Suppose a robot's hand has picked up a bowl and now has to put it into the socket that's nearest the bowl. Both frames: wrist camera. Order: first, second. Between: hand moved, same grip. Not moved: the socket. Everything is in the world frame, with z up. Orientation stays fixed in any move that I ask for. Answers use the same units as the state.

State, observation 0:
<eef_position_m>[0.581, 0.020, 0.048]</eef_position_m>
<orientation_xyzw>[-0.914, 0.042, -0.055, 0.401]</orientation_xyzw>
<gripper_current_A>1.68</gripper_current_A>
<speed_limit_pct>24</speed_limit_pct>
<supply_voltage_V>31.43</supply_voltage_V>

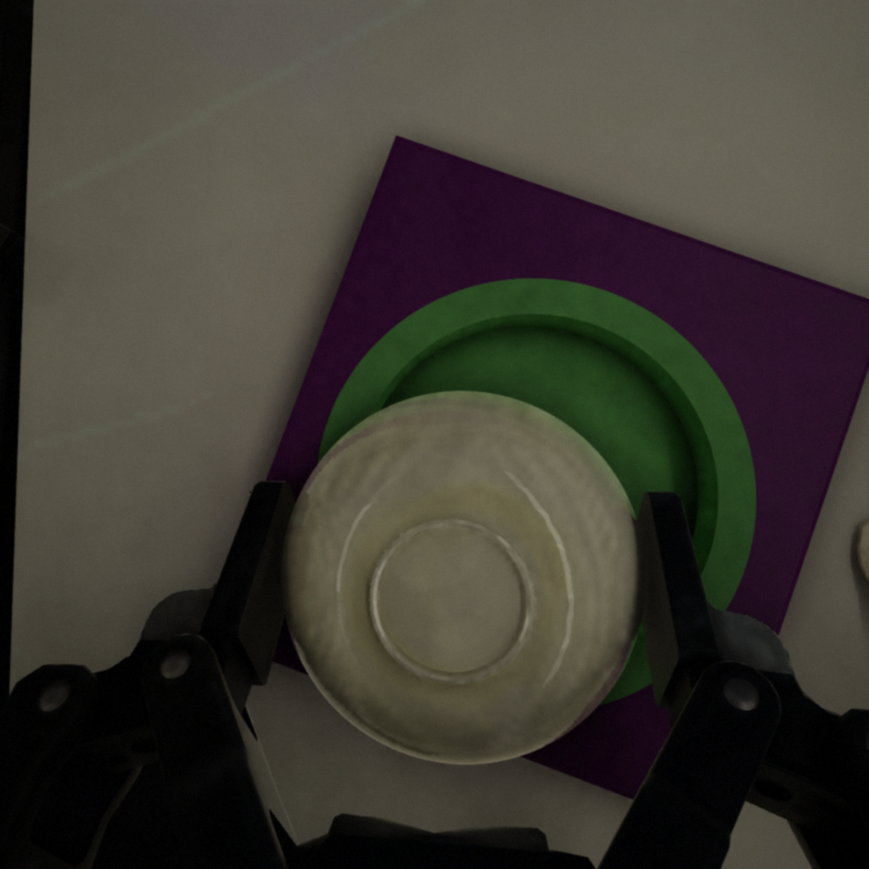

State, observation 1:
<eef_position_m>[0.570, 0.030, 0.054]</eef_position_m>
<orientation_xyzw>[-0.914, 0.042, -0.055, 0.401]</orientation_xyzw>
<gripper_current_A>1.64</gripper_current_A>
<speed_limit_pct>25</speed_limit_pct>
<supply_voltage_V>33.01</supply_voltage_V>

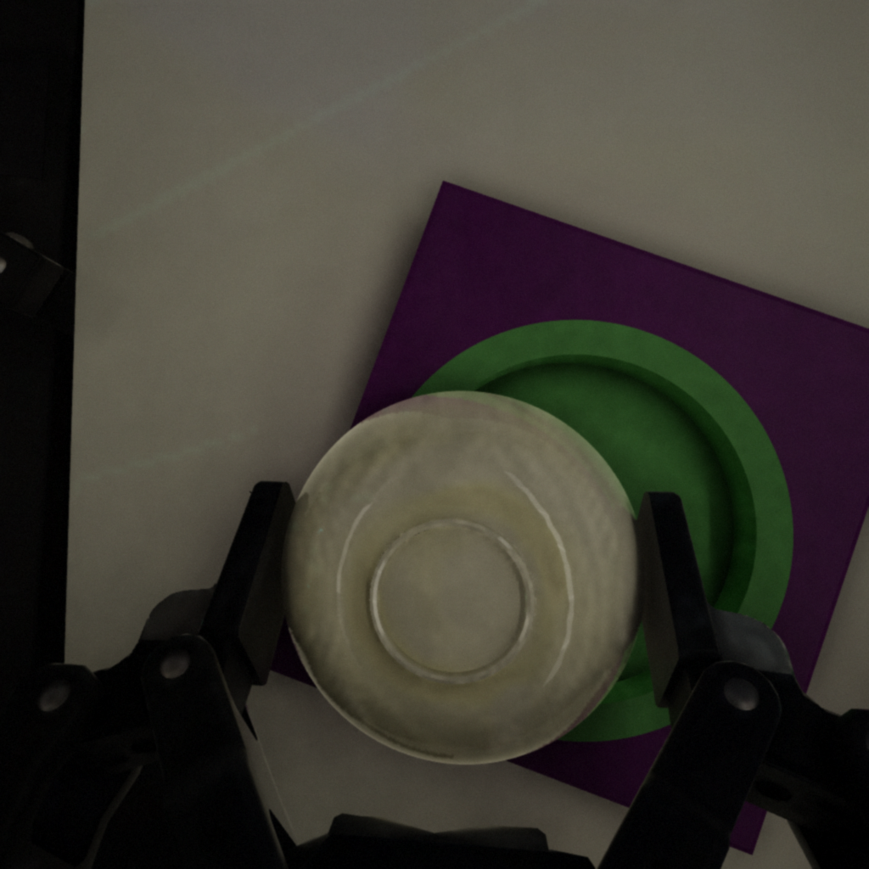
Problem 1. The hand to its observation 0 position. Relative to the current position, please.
[0.011, -0.010, -0.006]
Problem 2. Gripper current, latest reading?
1.64 A
